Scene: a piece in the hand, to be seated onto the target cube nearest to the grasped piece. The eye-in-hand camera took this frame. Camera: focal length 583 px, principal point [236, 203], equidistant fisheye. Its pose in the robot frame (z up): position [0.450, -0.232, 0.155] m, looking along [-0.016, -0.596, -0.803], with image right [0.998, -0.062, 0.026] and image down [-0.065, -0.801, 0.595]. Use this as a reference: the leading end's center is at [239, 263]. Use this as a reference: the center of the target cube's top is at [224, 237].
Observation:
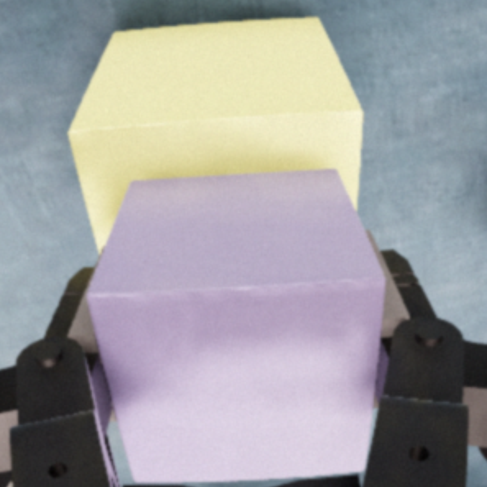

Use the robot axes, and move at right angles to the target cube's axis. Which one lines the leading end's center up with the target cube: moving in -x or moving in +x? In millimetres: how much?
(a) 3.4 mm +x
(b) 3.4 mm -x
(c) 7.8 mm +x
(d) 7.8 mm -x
b

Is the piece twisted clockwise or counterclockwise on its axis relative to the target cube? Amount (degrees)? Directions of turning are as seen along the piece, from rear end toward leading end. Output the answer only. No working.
Clockwise, 0.3°

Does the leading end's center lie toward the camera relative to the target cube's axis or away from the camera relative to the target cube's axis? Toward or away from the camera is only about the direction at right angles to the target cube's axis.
Away

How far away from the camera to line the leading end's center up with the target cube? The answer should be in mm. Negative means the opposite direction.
-3.0

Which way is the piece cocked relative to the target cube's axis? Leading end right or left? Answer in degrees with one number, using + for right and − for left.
0.7

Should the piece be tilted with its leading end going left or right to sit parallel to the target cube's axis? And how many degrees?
Left, 0.7°

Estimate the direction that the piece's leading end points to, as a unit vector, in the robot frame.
[0.00, -0.21, -0.98]

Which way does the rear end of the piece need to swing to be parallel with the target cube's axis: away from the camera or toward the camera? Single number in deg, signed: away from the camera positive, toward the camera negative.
11.8

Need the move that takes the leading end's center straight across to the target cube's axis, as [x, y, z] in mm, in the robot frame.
[-3.4, 3.2, 0.0]

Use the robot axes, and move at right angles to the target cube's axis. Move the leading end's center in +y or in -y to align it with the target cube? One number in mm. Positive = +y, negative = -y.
3.2

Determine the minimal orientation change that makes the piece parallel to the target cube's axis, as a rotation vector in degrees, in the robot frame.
[12, 0, 0]

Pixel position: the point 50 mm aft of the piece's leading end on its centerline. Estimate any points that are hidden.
[243, 399]

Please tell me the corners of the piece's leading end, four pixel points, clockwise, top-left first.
[130, 179], [337, 167], [333, 334], [155, 343]

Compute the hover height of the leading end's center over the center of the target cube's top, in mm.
7.3 mm

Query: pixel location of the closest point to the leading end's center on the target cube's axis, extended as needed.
[225, 255]

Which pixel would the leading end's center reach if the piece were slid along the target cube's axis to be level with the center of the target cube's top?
[238, 245]

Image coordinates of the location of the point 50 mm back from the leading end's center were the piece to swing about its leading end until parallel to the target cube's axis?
[246, 432]
